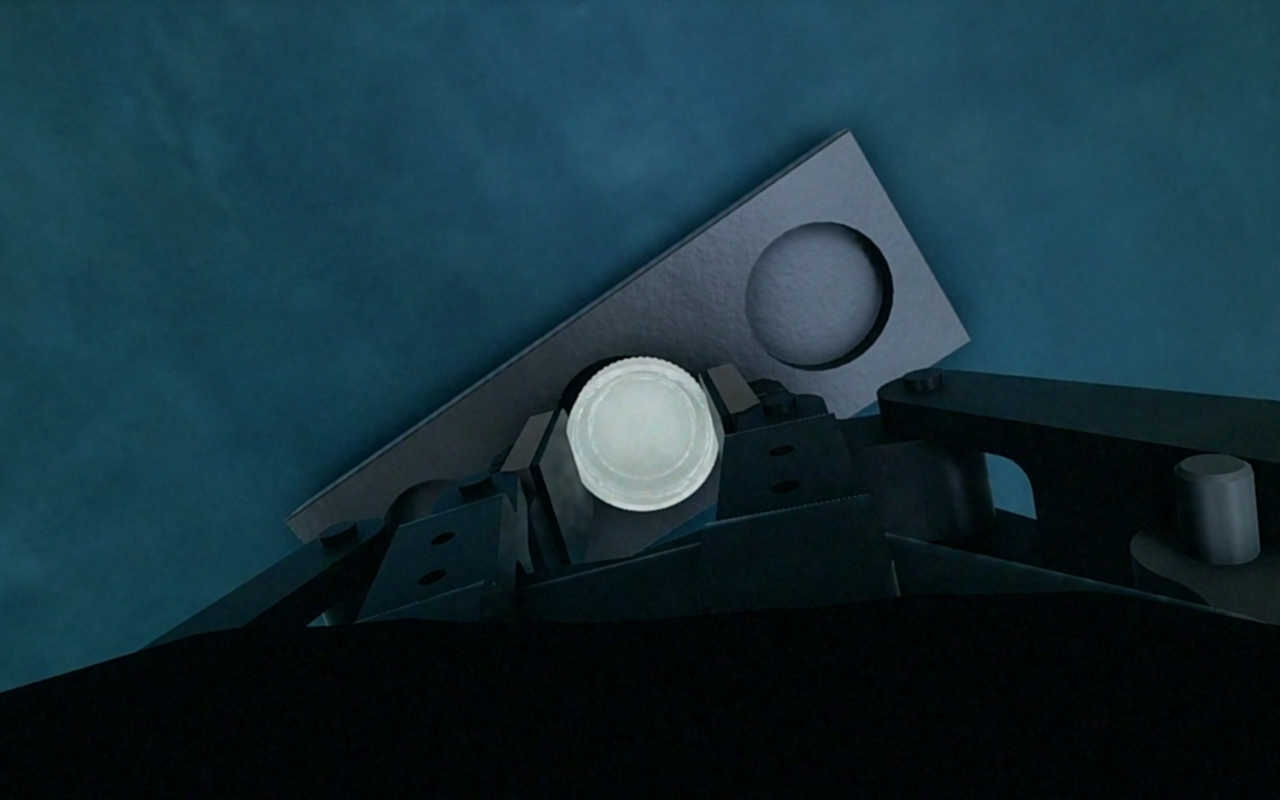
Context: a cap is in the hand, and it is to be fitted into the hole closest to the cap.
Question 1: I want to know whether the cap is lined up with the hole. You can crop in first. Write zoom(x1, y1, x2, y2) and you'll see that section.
zoom(450, 270, 780, 600)
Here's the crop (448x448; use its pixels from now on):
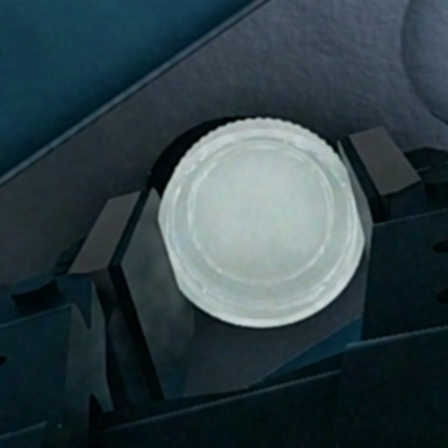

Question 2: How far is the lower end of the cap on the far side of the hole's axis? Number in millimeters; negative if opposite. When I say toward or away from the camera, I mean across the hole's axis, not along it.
-0.6
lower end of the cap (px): (260, 209)
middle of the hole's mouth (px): (239, 211)
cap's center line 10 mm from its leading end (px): (261, 228)
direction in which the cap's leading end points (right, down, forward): [-0.01, -0.24, 0.97]
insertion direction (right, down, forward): [-0.01, -0.25, 0.97]

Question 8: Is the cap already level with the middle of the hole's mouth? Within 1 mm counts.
yes
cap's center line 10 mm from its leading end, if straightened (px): (261, 228)
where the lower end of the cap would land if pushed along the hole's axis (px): (260, 208)
